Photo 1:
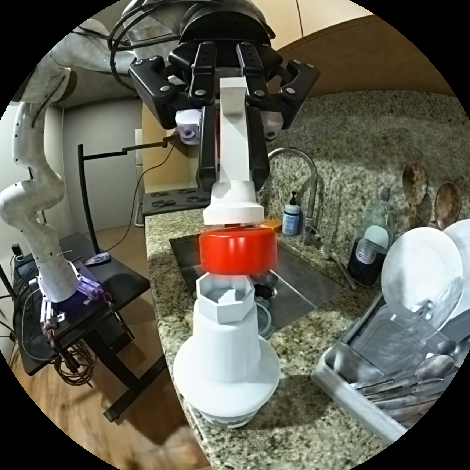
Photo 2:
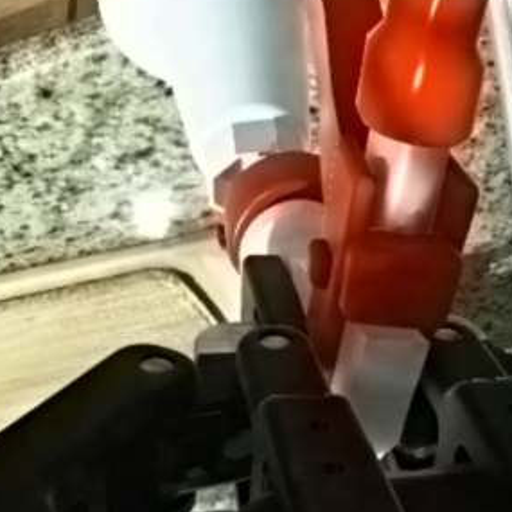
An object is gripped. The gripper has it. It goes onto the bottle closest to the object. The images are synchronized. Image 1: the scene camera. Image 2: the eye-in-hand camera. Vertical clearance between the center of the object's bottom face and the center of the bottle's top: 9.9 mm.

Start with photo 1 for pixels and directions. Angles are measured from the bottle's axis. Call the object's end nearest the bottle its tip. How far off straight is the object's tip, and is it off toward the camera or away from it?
19°, toward the camera
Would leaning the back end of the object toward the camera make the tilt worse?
No
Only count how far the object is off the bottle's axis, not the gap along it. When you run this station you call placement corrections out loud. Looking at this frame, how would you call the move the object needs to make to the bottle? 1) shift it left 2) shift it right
1
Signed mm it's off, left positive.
-6.3 mm
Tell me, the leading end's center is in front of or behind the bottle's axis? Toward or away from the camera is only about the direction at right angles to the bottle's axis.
Behind
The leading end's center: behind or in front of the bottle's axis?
Behind
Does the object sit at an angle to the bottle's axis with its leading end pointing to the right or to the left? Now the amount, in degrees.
Right, 4°
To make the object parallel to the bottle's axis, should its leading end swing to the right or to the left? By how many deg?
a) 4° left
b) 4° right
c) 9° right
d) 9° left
a
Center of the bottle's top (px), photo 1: [224, 284]
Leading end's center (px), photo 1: [239, 264]
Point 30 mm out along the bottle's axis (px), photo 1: [224, 222]
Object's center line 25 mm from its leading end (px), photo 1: [236, 206]
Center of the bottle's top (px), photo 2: [258, 187]
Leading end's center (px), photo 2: [289, 211]
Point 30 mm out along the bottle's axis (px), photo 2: [272, 283]
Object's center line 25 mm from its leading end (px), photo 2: [304, 268]
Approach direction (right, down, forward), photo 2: [-0.03, -0.73, 0.68]
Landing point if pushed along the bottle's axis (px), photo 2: [284, 181]
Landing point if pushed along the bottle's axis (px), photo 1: [238, 281]
